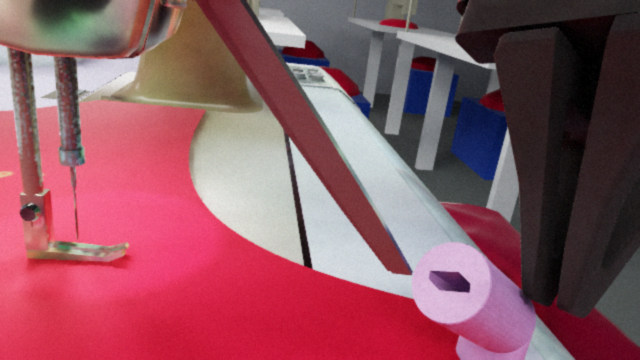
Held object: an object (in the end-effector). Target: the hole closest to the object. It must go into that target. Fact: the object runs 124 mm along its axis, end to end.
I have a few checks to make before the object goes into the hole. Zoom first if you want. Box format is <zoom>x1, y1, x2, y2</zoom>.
<zoom>280, 110, 530, 360</zoom>
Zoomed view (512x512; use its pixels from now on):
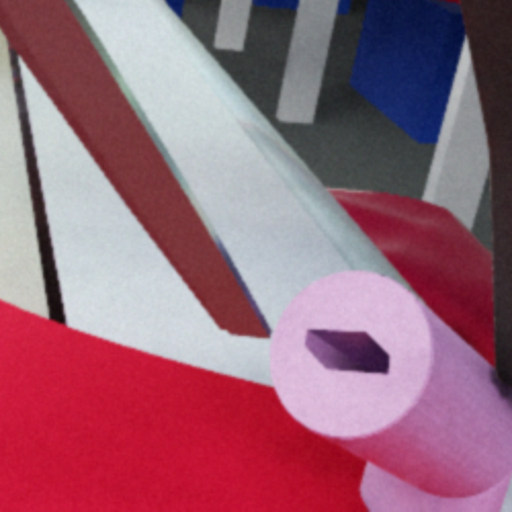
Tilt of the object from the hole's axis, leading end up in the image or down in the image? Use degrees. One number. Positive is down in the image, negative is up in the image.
10
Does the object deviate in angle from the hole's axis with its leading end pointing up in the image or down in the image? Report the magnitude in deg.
Down, 10°
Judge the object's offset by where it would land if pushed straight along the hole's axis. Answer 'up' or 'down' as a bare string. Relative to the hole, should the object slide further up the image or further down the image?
up
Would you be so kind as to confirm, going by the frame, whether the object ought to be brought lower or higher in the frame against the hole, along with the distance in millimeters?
Higher, 4 mm
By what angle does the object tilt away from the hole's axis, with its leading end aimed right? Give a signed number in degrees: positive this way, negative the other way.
-10
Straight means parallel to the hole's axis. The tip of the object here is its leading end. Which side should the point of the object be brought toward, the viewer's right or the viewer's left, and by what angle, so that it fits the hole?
The viewer's right, 10°
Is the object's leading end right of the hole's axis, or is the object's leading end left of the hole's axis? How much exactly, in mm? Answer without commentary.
Left, 3 mm
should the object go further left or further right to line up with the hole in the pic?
further right
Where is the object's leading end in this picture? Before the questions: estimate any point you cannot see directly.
(246, 331)
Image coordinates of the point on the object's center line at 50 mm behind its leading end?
(47, 33)
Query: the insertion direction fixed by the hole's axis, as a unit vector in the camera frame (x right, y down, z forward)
[0.59, 0.44, 0.68]
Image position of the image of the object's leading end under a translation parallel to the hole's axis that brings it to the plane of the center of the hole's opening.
(332, 385)
